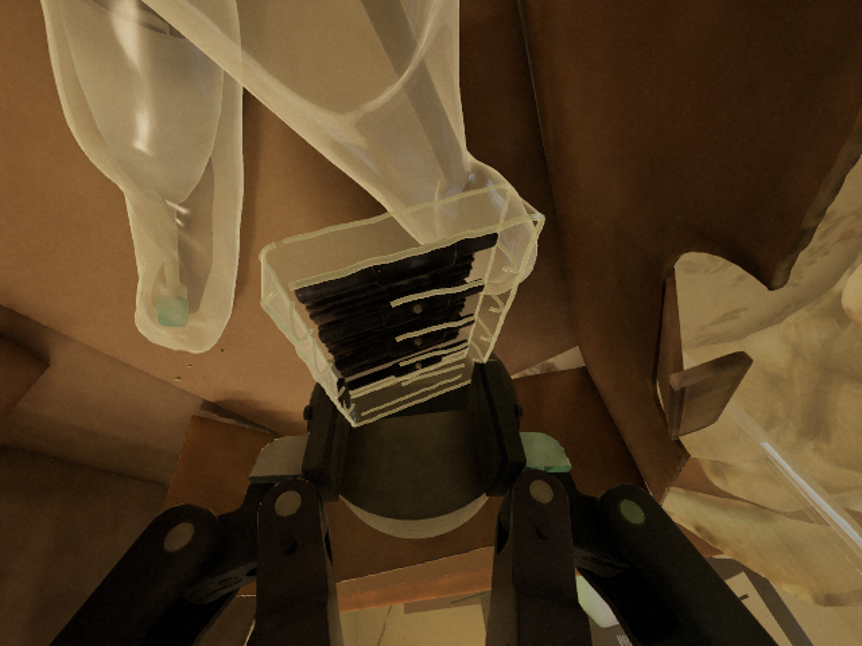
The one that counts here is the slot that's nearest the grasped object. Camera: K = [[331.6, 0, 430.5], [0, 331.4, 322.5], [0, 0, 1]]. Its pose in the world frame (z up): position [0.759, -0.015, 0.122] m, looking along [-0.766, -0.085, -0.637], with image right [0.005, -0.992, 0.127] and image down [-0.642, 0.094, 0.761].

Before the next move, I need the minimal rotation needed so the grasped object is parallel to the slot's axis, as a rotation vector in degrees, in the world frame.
[0, 10, 0]
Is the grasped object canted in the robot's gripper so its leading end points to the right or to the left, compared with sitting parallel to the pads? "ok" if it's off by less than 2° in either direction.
right
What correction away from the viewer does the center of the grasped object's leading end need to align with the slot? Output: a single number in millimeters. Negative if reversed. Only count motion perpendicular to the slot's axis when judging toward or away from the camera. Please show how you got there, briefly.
Leading end at (414, 390), slot at (414, 399)
Gap along the axis ≈ 7.4 mm
Pushed straight in, it lands at (414, 399)
Its miss has a component of 0.3 px toward the viewer
Scale that way ≈ 2.46 px/mm
Offset = 0.3 / 2.46 = 0.1 mm
Final answer: 0.1
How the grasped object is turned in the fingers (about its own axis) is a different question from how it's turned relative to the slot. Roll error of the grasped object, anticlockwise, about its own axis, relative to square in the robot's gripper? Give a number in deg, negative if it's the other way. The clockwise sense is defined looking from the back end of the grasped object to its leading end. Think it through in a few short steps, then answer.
Across its leading end, its midline runs from (352, 413) to (471, 368)
Square in the fingers, that would run from (349, 392) to (477, 388)
So it's rolled about 20° anticlockwise
Final answer: 20
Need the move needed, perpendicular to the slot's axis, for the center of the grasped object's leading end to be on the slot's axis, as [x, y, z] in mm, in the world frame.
[0.0, 0.2, -0.1]
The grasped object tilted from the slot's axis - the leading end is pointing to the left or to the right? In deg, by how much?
0°
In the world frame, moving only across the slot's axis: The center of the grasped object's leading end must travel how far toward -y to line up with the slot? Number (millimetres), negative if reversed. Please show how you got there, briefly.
Move to the right ≈ -0.2 mm, along [0.00, -1.00, 0.03]
Move away from the viewer ≈ 0.1 mm, along [0.00, -0.03, -1.00]
y: -0.2 × -1.0 + 0.1 × -0.03 = 0.2 mm
Final answer: -0.2
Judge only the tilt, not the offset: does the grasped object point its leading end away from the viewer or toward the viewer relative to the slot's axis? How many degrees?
away, 10°
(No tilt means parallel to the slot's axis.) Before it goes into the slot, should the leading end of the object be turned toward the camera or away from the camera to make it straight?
toward
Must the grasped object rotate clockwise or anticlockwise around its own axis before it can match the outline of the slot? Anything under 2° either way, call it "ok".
clockwise
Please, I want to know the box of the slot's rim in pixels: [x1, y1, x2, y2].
[347, 378, 481, 422]
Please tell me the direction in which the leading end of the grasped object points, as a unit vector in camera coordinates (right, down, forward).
[-0.03, 0.51, 0.86]
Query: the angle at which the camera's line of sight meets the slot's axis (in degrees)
27°
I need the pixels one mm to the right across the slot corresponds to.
2.7
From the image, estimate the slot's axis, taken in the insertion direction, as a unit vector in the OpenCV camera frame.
[0.00, 0.64, 0.77]
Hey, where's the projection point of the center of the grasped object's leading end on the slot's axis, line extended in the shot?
(413, 389)
